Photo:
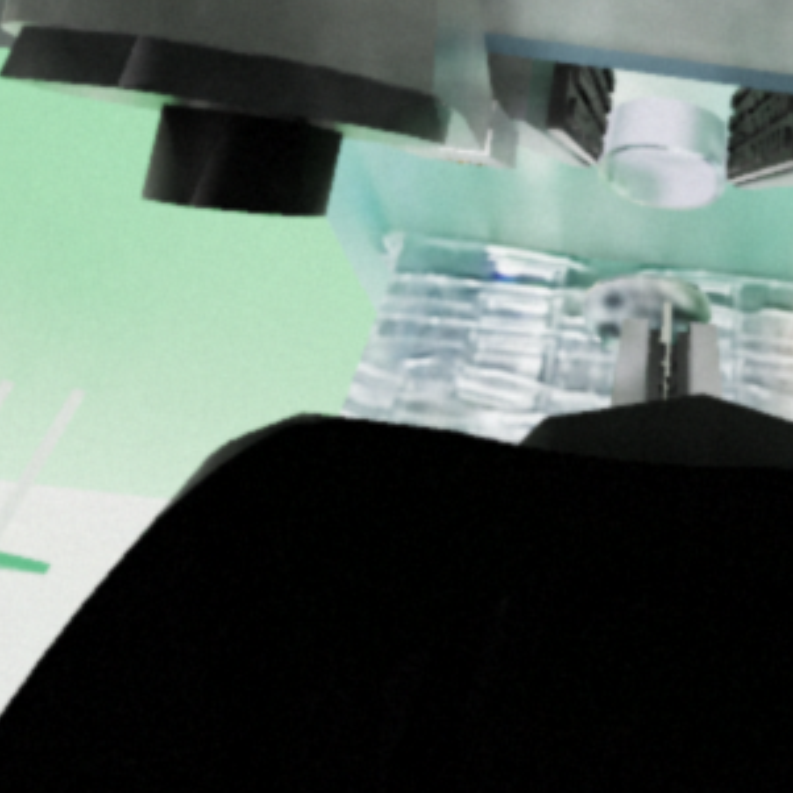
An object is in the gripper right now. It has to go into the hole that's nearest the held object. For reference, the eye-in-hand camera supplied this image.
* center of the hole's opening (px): (662, 178)
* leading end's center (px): (646, 309)
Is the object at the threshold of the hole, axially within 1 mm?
no
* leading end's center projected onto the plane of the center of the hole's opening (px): (662, 183)
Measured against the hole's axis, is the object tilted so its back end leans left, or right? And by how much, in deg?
right, 3 degrees
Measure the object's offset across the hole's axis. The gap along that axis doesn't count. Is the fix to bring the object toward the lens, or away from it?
Toward the lens, 2.0 mm.
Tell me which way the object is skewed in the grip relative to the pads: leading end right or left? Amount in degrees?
Hard to tell from this view: probably between 30 degrees left and 27 degrees right. I'd look again from closer, or from another side.
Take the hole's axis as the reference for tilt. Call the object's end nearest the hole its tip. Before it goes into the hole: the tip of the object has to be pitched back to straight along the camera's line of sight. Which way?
Toward the lens
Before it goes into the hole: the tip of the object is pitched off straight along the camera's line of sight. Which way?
Away from the lens
